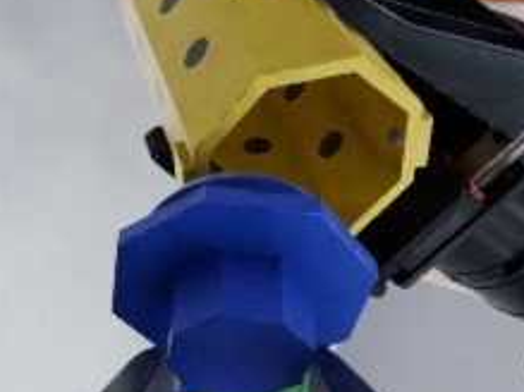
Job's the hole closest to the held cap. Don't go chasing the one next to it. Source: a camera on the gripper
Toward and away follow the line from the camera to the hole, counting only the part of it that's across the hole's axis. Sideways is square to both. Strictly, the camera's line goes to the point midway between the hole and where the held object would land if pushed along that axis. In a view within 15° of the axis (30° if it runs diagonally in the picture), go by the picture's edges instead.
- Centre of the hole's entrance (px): [309, 167]
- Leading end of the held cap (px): [239, 235]
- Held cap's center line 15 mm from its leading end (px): [239, 295]
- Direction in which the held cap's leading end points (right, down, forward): [0.05, -0.69, 0.72]
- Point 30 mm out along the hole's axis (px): [370, 271]
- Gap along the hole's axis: 0.006 m
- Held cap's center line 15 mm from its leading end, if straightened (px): [262, 289]
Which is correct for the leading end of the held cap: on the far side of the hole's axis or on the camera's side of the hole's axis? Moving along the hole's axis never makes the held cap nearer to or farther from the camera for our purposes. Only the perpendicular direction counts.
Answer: Far side
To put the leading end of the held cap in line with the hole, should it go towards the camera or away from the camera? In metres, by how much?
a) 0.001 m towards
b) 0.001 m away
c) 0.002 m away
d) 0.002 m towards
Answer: d
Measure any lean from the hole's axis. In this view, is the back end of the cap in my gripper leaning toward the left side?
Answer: Yes
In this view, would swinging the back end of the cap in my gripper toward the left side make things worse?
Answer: Yes
